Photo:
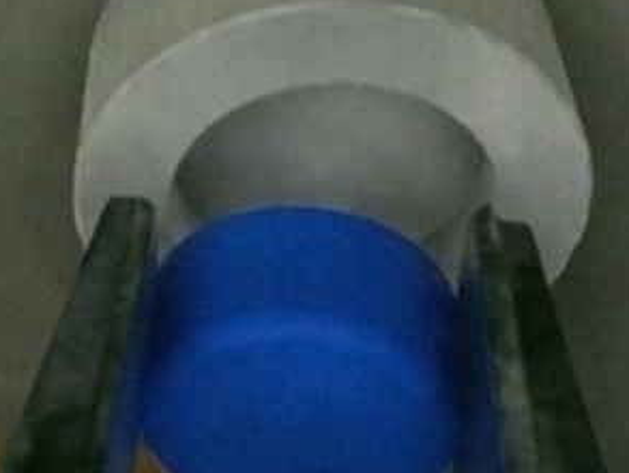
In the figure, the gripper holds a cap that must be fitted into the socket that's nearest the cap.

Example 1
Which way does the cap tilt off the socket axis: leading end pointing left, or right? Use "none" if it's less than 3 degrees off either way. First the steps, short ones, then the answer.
Leading end at (301, 316)
10 mm back along its center line: (298, 405)
If it were straight, that would be at (306, 404)
The difference has a component of 8.1 px left
At about 10.64 px/mm, that's 8.1 / 10.64 = 0.8 mm
Its tail end leans asin(0.8 / 10) = 5° that way, so its leading end points right
=> Right
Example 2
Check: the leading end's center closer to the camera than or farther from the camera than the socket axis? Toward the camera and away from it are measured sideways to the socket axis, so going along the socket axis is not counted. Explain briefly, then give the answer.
Leading end at (301, 316), socket at (332, 209)
Gap along the axis ≈ 10.4 mm
Pushed straight in, it lands at (297, 235)
Its miss has a component of 24.7 px farther from the camera
Scale that way ≈ 6.78 px/mm
Offset = 24.7 / 6.78 = 3.6 mm
=> Farther
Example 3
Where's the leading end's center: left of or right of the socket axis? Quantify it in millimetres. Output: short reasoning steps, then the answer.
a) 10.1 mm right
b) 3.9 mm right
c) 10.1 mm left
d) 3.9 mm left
Leading end at (301, 316), socket at (332, 209)
Gap along the axis ≈ 10.4 mm
Pushed straight in, it lands at (297, 235)
Its miss has a component of 37.3 px left
Scale that way ≈ 9.47 px/mm
Offset = 37.3 / 9.47 = 3.9 mm
=> d
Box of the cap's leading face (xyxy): [147, 205, 459, 415]
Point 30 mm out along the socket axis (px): (355, 471)
